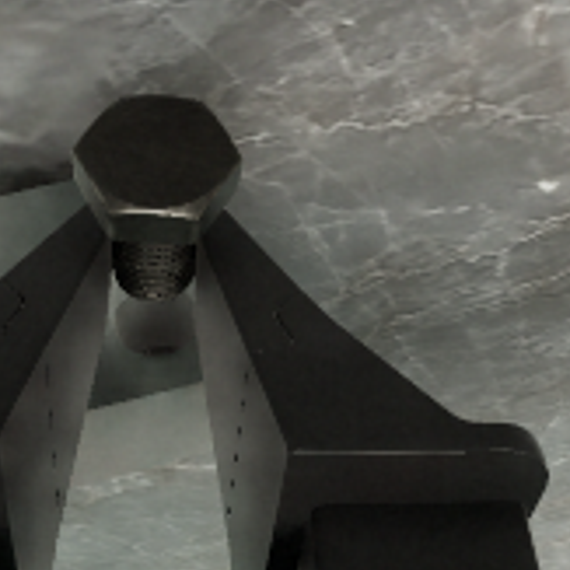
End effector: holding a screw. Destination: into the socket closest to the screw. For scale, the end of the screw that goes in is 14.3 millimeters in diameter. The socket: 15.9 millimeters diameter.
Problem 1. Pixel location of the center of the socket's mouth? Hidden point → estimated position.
(156, 320)
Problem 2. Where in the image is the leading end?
(153, 271)
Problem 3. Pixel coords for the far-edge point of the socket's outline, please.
(152, 286)
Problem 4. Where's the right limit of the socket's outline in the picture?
(199, 315)
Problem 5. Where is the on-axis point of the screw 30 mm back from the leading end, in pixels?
(157, 165)
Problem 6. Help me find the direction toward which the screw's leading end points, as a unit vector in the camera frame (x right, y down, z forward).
[-0.08, 0.58, 0.81]
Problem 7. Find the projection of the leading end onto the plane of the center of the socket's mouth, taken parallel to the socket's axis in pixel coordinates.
(159, 323)
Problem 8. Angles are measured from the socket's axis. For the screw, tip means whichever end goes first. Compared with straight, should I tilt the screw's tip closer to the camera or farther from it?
Closer to the camera.
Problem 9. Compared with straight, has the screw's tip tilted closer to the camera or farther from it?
Farther from the camera.
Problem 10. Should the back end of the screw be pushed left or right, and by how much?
Left, 4°
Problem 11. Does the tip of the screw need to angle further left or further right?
Further right
